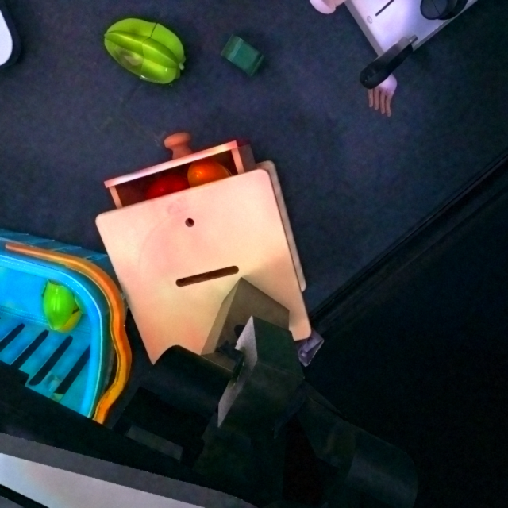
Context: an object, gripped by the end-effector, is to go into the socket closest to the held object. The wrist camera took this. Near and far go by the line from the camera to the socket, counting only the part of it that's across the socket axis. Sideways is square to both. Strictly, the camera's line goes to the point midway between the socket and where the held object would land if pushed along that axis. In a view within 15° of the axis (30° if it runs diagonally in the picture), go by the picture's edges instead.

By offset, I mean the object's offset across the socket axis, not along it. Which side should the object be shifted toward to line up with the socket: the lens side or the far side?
the far side

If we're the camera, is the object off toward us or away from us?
toward us

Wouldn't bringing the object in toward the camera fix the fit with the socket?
No

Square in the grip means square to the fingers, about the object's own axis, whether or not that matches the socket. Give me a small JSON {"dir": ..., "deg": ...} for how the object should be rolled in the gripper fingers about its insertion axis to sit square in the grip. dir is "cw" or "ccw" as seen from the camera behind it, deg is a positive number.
{"dir": "cw", "deg": 10}

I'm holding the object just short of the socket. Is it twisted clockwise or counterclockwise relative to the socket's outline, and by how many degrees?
Counterclockwise, 9 degrees.

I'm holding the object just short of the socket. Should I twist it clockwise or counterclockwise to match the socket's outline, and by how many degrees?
Clockwise, 9 degrees.

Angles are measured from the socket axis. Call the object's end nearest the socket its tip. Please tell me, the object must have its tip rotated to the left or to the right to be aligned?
To the left.
